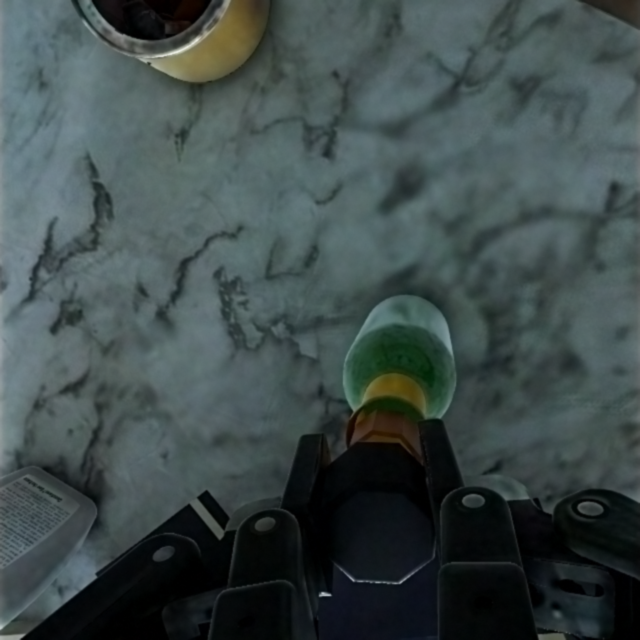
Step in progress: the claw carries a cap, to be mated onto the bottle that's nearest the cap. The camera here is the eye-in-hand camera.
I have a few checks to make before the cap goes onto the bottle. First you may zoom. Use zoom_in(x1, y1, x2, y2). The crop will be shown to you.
zoom_in(300, 370, 520, 590)
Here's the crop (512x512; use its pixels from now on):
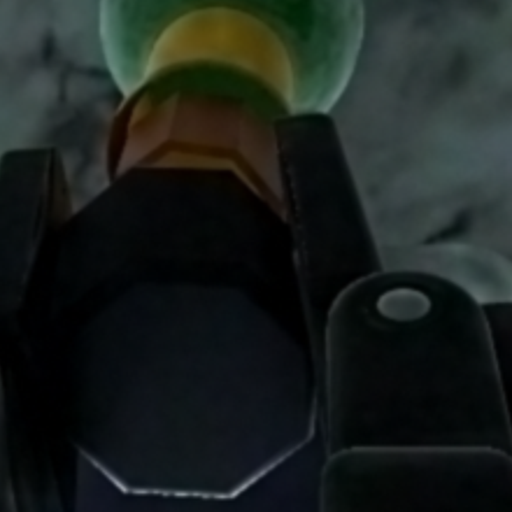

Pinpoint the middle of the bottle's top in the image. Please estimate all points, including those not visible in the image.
[194, 223]

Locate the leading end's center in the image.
[177, 265]

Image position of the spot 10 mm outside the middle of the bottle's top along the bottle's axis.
[188, 260]

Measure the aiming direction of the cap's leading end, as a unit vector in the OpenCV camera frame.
[0.07, -0.26, 0.96]

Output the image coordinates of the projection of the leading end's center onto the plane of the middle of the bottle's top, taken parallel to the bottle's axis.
[190, 198]

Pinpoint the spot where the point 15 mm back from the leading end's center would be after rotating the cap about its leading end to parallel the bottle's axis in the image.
[164, 336]

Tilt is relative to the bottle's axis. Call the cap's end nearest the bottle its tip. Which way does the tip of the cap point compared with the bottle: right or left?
Left

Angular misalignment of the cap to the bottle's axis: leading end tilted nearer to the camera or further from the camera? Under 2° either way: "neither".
nearer

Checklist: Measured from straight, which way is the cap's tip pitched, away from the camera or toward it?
The tip is pitched 3° toward the camera.

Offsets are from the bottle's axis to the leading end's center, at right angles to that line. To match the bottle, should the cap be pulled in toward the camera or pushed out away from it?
Pushed out

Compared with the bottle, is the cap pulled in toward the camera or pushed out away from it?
Pulled in
